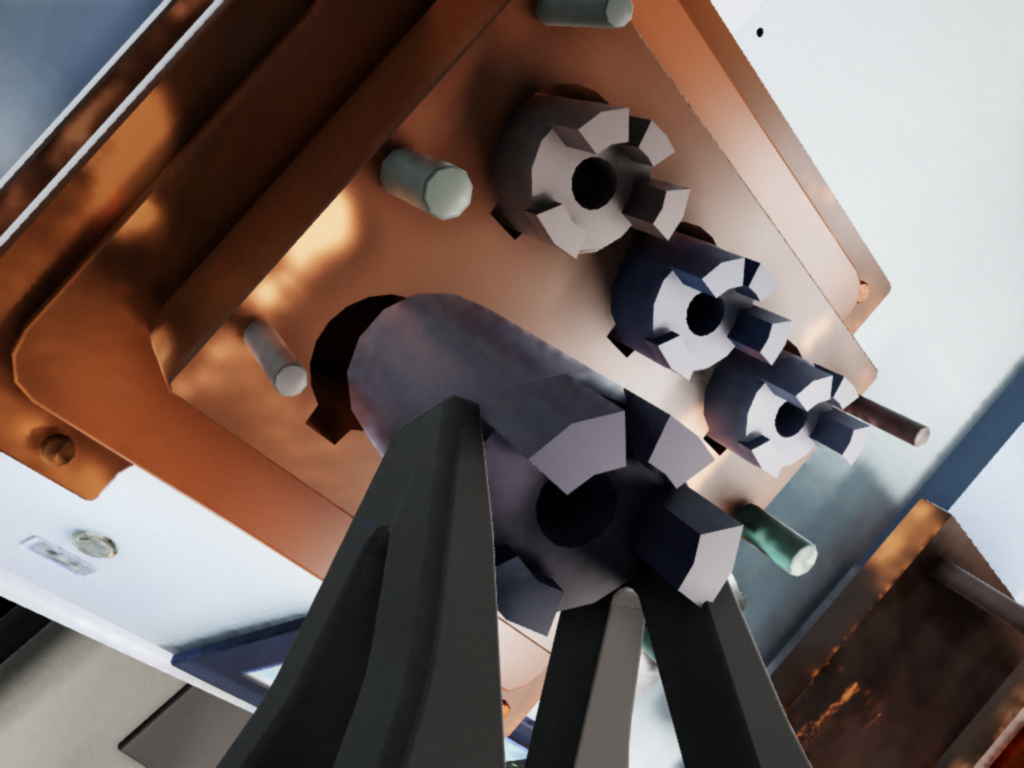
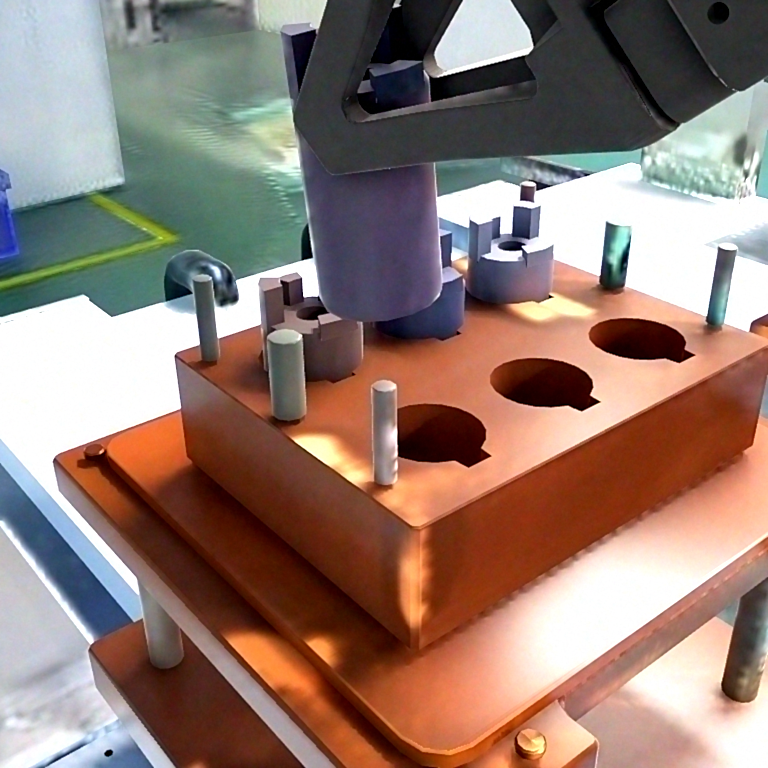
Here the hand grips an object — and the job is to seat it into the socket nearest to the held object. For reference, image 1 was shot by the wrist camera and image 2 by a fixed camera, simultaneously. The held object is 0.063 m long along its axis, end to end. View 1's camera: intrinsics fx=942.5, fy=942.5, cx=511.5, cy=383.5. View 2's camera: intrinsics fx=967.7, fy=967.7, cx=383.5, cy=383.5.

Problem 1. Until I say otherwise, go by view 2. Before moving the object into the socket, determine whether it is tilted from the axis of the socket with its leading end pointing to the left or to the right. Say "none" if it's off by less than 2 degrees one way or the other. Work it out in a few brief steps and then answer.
Leading end at (381, 294)
30 mm back along its center line: (368, 173)
If it were straight, that would be at (379, 170)
The difference has a component of 10.7 px to the left
At about 4.51 px/mm, that's 10.7 / 4.51 = 2.4 mm
Its rear end leans asin(2.4 / 30) = 5° that way, so its leading end points to the right
Answer: right

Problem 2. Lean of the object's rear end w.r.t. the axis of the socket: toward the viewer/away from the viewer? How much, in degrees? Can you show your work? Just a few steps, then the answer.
Leading end at (381, 294)
30 mm back along its center line: (368, 173)
If it were straight, that would be at (379, 170)
The difference has a component of 2.5 px toward the viewer
At about 1.33 px/mm, that's 2.5 / 1.33 = 1.9 mm
Its rear end leans asin(1.9 / 30) = 4° that way, so its leading end points away from the viewer
Answer: toward, 4 degrees

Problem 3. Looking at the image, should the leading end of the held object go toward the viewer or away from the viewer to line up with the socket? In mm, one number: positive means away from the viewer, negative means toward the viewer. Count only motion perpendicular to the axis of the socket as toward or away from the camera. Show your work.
View 2: leading end at (381, 294), socket at (436, 434)
View 1: leading end at (434, 378), socket at (374, 372)
Let g be the gap along the axis, d the offset away from view 2's camera, and s the offset to the right in view 2
s ≈ -13.6 mm
In view 2 it looks 33.1 mm out along the axis: 0.85 g + 0.53 d + 0.02 s = 33.1
In view 1 it looks 6.3 mm across the axis (right is positive): 0.83 d - 0.56 s = 6.3
Solving: g = 40.2 mm, d = -1.6 mm
Answer: +1.6
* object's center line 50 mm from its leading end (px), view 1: (567, 498)
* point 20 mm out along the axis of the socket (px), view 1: (408, 407)
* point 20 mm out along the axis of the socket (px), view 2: (437, 366)
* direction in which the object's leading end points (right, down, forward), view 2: [0.09, 0.84, 0.54]
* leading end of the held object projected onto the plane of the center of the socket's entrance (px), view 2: (383, 438)
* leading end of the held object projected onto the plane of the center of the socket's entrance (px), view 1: (359, 309)

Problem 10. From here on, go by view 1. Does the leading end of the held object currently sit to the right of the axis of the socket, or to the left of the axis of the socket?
left

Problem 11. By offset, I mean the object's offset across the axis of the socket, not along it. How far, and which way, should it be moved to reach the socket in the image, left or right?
2.3 mm right
